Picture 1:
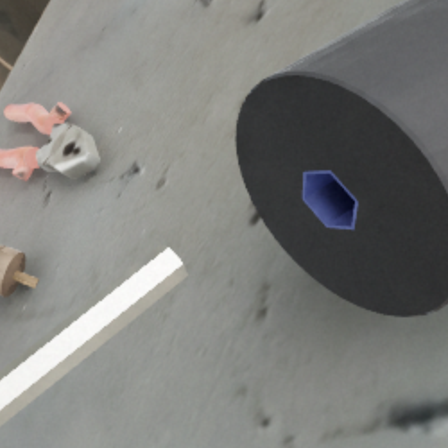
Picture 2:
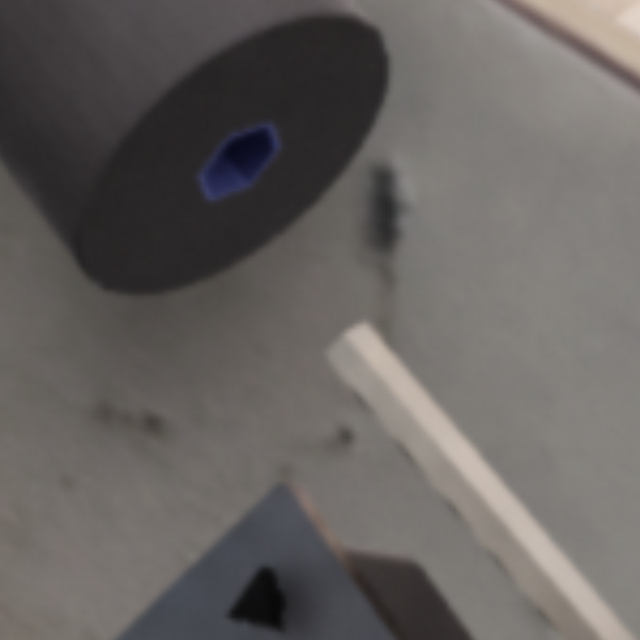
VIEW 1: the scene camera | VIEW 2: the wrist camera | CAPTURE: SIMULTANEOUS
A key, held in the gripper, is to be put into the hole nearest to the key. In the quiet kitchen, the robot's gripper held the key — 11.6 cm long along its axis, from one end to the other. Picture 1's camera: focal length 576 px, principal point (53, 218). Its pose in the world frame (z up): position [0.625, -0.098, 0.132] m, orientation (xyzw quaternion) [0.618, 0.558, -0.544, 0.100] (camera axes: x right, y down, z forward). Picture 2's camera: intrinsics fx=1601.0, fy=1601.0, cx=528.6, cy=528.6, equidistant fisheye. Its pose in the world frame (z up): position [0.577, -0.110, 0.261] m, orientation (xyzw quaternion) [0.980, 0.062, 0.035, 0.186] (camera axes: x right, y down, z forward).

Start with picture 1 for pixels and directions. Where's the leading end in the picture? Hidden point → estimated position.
(174, 259)
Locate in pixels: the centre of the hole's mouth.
(328, 200)
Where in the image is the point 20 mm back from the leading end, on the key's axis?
(84, 332)
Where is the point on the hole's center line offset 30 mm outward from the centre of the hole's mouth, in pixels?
(195, 285)
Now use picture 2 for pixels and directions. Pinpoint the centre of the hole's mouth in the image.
(239, 161)
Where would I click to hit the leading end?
(345, 340)
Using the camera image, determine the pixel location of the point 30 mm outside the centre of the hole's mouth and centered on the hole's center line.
(377, 323)
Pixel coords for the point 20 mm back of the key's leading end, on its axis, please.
(451, 465)
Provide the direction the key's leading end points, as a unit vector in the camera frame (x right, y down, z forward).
[-0.65, -0.76, 0.06]
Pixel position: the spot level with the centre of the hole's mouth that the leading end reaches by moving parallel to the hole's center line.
(205, 173)
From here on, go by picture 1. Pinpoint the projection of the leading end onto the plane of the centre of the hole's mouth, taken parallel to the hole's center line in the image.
(307, 176)
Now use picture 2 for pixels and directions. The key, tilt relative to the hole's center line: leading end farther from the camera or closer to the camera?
closer
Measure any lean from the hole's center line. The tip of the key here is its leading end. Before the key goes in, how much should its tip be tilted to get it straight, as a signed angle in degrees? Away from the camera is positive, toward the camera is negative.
+9°
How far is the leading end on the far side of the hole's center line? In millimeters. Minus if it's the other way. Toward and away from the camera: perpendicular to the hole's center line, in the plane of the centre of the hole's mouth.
-3.5
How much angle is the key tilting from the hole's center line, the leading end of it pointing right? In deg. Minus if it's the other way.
-1
